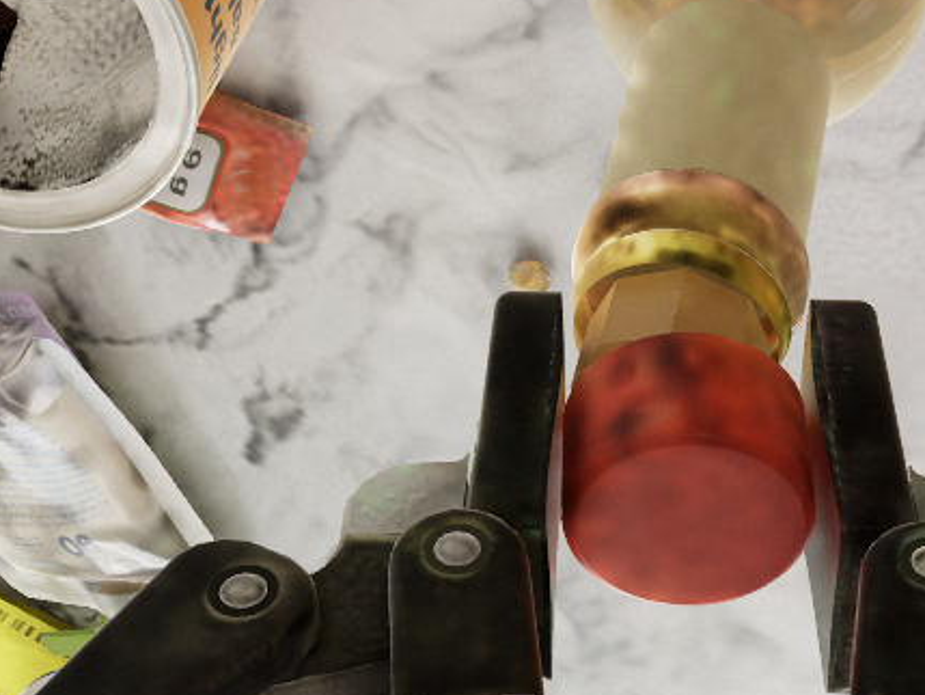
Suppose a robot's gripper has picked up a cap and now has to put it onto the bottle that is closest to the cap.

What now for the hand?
Tilt the cap's tail end 11° left and 3° to the far side, pivoting on its leading end. Move the cap 2 mm left and 3 mm to the far side. Then slide it straight on.
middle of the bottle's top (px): [664, 403]
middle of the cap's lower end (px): [683, 422]
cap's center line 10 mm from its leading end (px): [688, 496]
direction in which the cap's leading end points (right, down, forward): [0.03, -0.62, 0.78]
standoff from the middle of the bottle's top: 5 mm
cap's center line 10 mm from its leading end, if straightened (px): [667, 496]
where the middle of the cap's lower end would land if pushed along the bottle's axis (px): [690, 388]
